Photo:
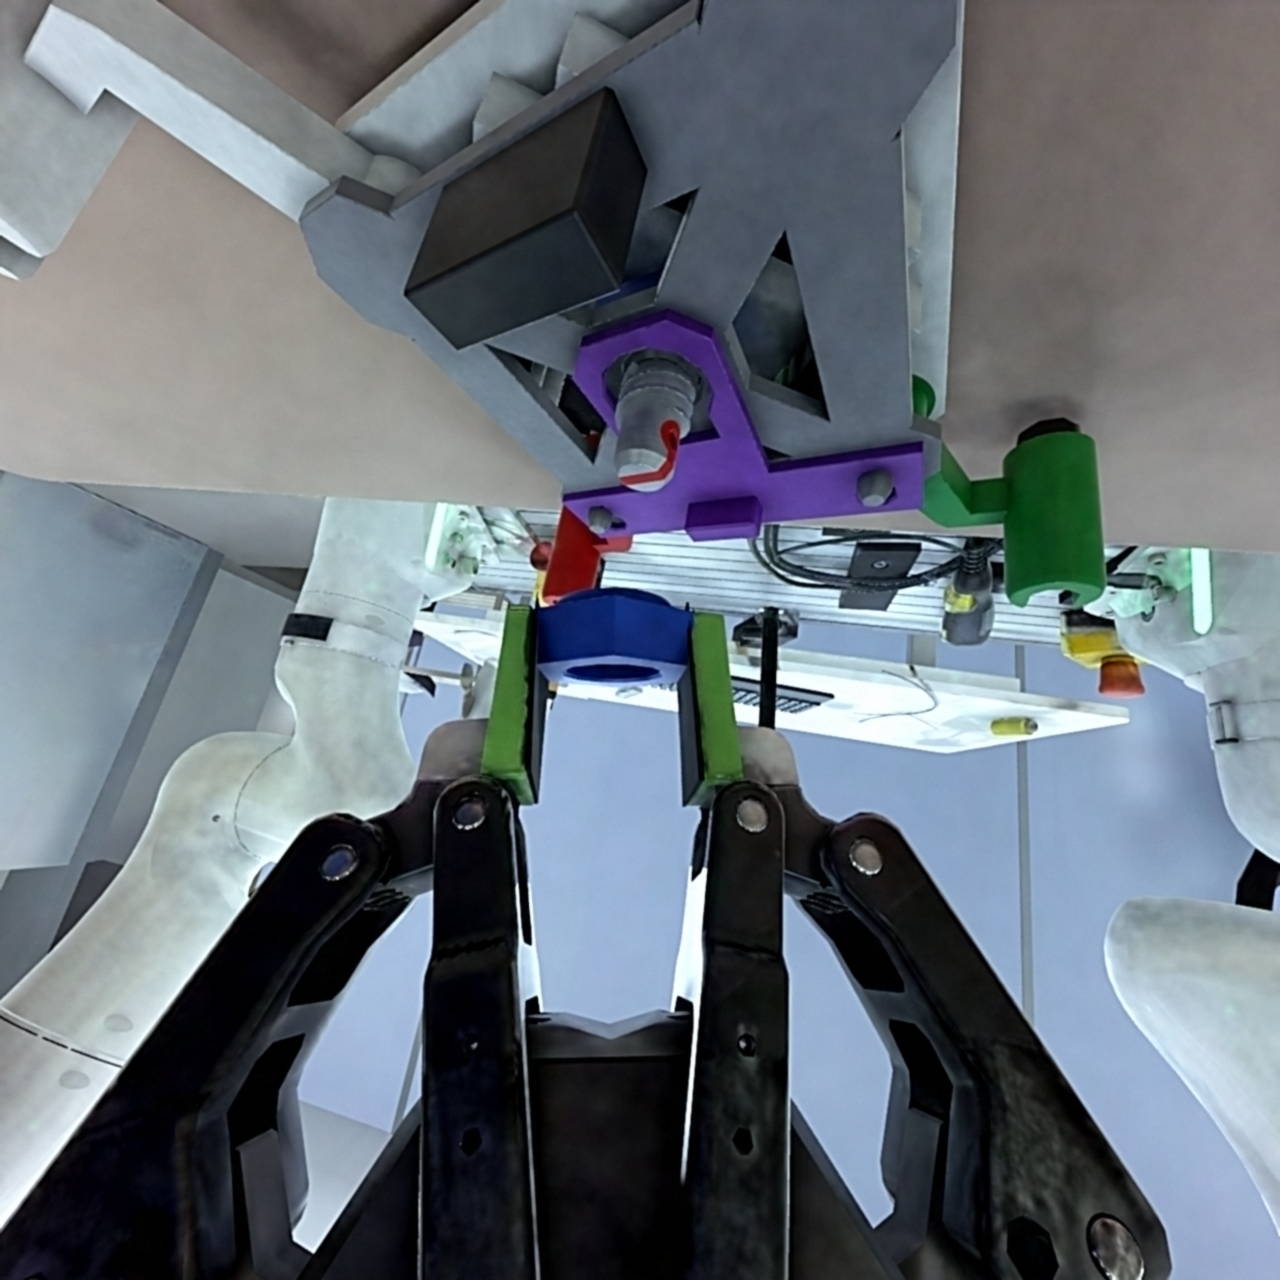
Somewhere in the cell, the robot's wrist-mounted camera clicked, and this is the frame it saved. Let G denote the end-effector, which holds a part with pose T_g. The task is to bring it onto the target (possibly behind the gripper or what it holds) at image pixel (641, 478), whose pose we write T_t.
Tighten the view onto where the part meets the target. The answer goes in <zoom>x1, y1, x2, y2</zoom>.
<zoom>470, 360, 810, 700</zoom>
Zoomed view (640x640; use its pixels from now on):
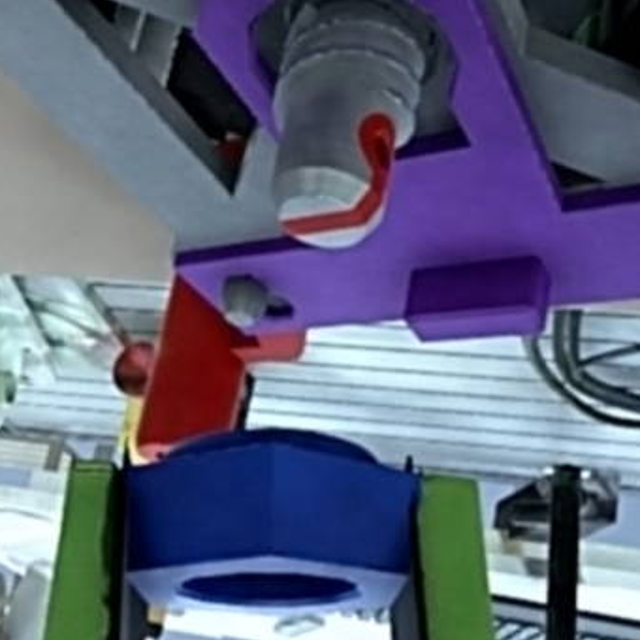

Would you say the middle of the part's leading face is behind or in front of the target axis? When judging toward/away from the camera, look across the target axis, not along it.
in front

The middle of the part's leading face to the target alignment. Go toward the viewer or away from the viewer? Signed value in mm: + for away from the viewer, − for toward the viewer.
3.4

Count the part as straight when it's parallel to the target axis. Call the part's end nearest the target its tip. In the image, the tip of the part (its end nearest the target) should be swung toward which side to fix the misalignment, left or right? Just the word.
right

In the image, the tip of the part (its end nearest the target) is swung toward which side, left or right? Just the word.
left

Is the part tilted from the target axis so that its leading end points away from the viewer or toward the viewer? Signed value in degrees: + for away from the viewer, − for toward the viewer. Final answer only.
0

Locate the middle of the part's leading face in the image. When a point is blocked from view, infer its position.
[271, 463]

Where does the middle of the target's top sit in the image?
[321, 223]

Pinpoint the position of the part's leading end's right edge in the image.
[383, 467]

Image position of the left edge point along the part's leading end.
[156, 459]

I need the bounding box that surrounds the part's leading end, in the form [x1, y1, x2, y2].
[156, 423, 384, 495]

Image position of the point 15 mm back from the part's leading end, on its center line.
[269, 583]

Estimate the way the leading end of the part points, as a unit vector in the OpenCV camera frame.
[0.00, -0.97, 0.25]

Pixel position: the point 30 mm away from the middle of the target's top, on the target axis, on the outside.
[281, 425]

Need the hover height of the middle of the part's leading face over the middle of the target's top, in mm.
36.4 mm

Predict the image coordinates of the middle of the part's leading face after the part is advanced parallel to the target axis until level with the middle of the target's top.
[321, 208]
